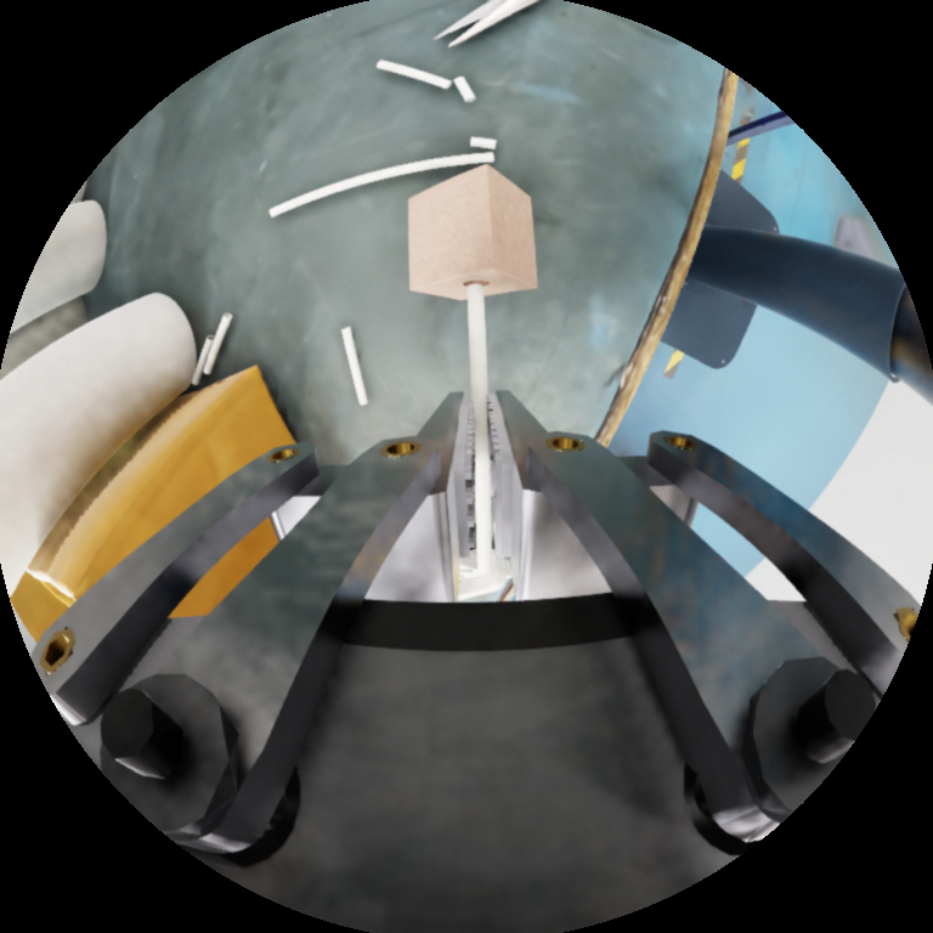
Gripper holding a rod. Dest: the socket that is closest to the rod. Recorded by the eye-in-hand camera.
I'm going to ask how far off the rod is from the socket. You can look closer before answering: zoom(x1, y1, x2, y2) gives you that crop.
zoom(410, 230, 550, 370)
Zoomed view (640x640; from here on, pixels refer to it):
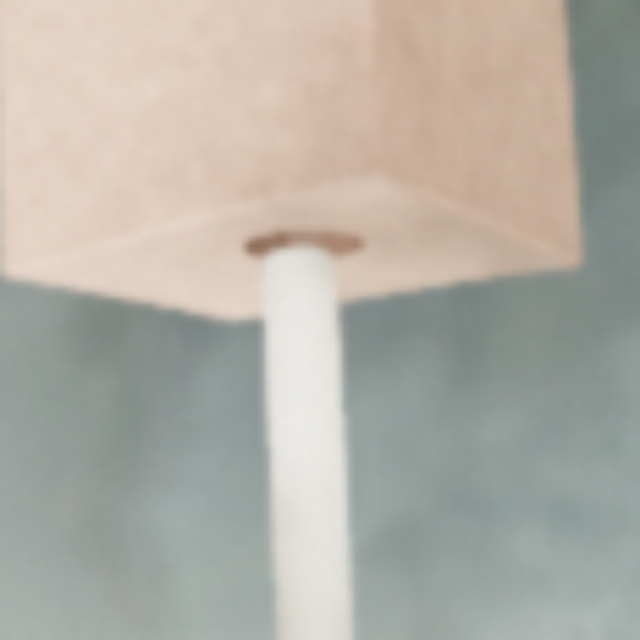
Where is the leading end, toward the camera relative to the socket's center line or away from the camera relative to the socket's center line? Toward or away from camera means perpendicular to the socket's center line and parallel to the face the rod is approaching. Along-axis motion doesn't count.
toward
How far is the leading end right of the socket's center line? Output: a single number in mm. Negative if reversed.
0
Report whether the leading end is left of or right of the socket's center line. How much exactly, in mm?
0 mm
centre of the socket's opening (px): x=303, y=246
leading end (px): x=298, y=258
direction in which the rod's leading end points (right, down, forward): [-0.04, -0.98, -0.20]
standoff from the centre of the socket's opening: 3 mm
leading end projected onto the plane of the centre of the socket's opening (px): x=296, y=225
